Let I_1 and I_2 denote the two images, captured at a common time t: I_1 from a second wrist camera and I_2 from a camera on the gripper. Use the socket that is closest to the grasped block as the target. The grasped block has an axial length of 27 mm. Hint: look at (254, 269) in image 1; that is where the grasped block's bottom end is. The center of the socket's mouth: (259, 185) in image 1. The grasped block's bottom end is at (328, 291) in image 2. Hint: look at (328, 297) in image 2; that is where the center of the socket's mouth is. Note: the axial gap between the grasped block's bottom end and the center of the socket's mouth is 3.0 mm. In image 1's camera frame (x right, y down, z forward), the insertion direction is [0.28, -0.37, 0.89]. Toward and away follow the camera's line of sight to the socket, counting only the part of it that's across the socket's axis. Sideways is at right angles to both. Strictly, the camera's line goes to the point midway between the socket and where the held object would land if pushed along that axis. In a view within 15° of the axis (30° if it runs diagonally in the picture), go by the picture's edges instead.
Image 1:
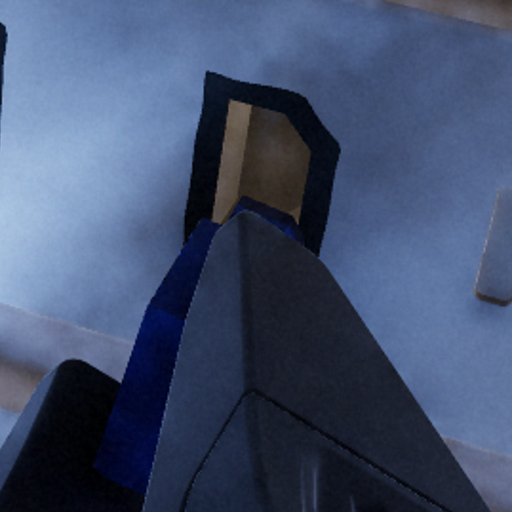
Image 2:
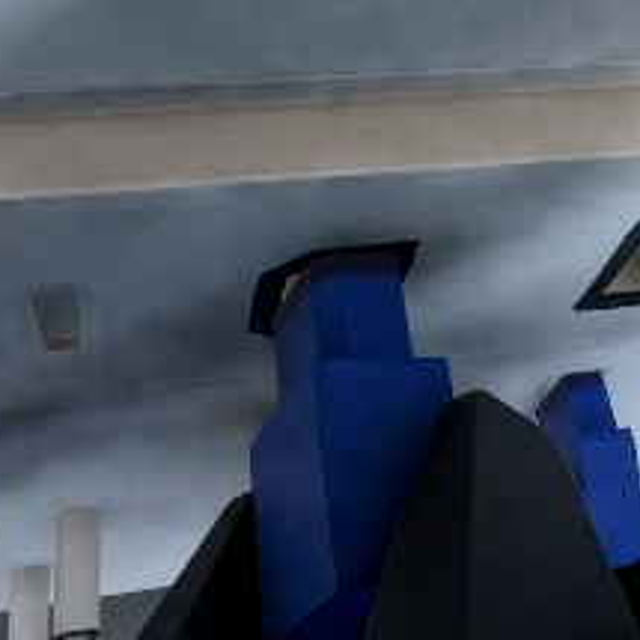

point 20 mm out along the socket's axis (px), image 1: (200, 276)
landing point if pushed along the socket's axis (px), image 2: (324, 262)
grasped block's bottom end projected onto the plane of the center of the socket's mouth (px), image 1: (261, 256)

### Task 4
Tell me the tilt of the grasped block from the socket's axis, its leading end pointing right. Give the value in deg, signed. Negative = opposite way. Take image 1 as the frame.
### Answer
-1

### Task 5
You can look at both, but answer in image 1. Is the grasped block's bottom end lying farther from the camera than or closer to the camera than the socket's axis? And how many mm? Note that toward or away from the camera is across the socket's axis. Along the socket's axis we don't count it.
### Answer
farther, 7.7 mm

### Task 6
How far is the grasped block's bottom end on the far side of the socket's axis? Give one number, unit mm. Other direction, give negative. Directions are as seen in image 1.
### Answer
7.7

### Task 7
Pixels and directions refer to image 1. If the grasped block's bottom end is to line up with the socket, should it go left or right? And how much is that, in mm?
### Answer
left, 4.3 mm
